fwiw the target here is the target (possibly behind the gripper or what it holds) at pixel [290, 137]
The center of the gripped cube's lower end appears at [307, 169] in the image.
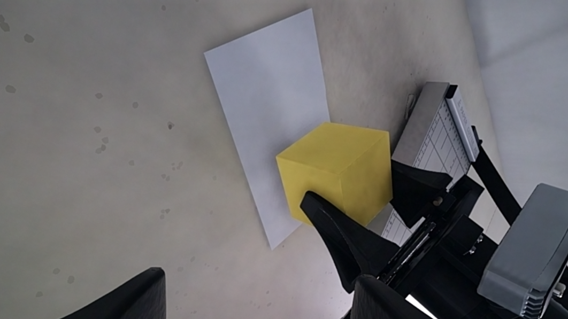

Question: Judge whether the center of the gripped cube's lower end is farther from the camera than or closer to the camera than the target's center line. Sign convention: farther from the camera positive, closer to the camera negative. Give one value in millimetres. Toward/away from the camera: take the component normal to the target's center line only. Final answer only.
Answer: 10

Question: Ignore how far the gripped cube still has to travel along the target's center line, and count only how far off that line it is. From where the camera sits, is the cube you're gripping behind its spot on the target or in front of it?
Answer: Behind

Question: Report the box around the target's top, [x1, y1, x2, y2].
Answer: [203, 6, 342, 250]

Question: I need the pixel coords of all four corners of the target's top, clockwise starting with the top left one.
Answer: [203, 53], [311, 6], [342, 187], [271, 250]

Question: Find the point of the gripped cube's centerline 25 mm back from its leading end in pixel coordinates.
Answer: [332, 176]

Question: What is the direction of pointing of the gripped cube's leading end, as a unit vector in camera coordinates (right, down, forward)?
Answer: [-0.69, -0.26, 0.67]

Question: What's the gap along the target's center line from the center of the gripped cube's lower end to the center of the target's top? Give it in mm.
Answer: 19 mm

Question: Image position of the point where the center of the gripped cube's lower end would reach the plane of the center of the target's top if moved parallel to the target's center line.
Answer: [291, 165]

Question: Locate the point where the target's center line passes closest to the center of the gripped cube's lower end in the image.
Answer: [307, 140]
